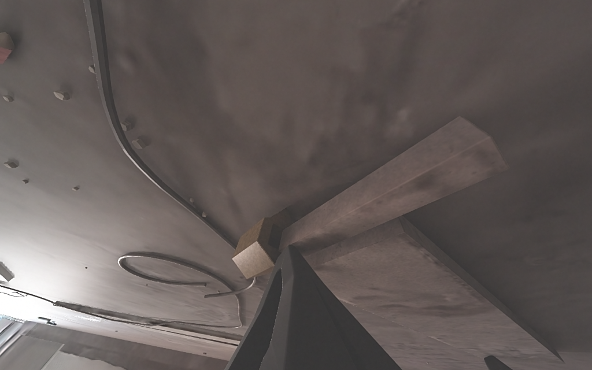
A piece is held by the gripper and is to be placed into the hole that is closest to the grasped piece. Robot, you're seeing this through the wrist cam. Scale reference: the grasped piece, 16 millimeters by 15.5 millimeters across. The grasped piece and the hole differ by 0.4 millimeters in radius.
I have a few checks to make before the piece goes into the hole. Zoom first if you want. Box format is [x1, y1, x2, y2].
[240, 200, 340, 300]
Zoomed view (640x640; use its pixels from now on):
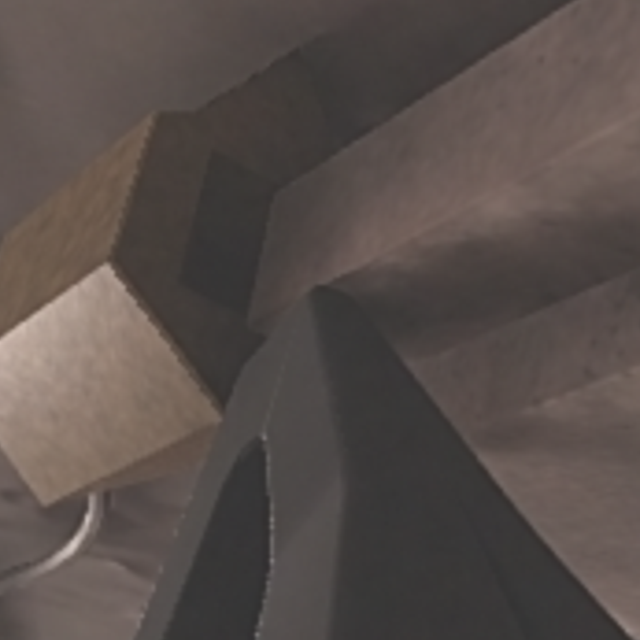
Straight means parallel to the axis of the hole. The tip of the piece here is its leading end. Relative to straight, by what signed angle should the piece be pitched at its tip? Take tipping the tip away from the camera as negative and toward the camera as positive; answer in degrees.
+2°
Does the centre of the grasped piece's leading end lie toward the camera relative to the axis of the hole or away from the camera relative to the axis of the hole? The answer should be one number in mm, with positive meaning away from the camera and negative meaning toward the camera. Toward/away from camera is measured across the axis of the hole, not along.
3.4
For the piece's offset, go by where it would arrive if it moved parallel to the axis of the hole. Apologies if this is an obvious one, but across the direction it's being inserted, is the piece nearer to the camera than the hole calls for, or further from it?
further
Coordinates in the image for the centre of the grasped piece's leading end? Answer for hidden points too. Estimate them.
(319, 287)
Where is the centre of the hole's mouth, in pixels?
(259, 245)
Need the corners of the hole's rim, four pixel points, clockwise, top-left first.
(211, 147), (331, 213), (310, 348), (177, 282)
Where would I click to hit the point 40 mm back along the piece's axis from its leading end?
(594, 139)
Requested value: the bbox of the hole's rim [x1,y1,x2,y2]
[177, 147, 331, 348]
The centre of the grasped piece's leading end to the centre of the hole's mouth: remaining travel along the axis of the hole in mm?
1.4 mm
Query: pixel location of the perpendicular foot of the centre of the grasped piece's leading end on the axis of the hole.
(267, 240)
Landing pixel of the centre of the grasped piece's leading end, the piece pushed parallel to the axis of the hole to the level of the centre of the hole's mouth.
(311, 292)
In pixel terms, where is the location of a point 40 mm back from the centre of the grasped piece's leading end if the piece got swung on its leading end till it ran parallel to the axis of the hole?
(597, 130)
